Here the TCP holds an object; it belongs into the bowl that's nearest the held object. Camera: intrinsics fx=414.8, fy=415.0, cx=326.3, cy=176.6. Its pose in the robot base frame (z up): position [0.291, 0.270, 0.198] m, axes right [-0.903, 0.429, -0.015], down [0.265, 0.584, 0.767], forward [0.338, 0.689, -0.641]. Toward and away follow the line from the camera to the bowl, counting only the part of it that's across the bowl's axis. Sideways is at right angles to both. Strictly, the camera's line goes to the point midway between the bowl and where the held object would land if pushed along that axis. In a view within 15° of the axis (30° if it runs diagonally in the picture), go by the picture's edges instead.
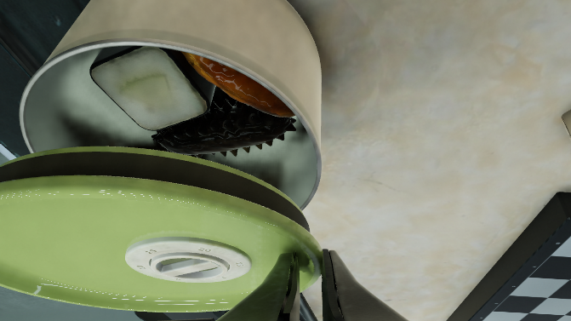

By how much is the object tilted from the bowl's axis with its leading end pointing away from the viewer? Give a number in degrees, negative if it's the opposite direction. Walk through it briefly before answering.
Leading end at (160, 229)
10 mm back along its center line: (156, 256)
If it were straight, that would be at (153, 254)
The difference has a component of 1.6 px away from the viewer
At about 1.34 px/mm, that's 1.6 / 1.34 = 1.2 mm
Its rear end leans asin(1.2 / 10) = 7° that way, so its leading end points toward the viewer
Answer: -7
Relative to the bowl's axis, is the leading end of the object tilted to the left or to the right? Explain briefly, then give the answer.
Leading end at (160, 229)
10 mm back along its center line: (156, 256)
If it were straight, that would be at (153, 254)
The difference has a component of 3.5 px to the right
At about 3.05 px/mm, that's 3.5 / 3.05 = 1.1 mm
Its rear end leans asin(1.1 / 10) = 6° that way, so its leading end points to the left
Answer: left
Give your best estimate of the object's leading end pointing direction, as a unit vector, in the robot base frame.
[-0.02, -0.17, -0.99]
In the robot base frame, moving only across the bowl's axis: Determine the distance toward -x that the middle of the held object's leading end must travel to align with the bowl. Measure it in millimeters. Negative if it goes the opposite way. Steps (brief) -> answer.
Move to the right ≈ 0.0 mm, along [-0.63, 0.78, 0.00]
Move away from the viewer ≈ -0.6 mm, along [0.78, 0.63, 0.00]
x: 0.0 × -0.63 + -0.6 × 0.78 = -0.5 mm
Answer: 0.5
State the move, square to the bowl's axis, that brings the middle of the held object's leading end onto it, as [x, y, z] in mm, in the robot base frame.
[-0.5, -0.3, 0.0]
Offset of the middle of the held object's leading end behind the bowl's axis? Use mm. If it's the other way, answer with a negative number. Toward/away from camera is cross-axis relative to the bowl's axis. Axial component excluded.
0.6
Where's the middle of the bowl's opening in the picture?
(181, 165)
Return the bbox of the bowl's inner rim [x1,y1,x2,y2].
[29, 45, 317, 237]
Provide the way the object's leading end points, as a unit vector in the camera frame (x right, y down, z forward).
[-0.04, -0.86, 0.51]
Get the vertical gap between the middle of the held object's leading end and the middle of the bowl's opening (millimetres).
30.8
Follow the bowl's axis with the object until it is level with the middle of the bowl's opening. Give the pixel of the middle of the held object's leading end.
(181, 166)
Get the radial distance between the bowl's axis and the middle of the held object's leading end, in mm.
0.6
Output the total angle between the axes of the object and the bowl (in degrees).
10
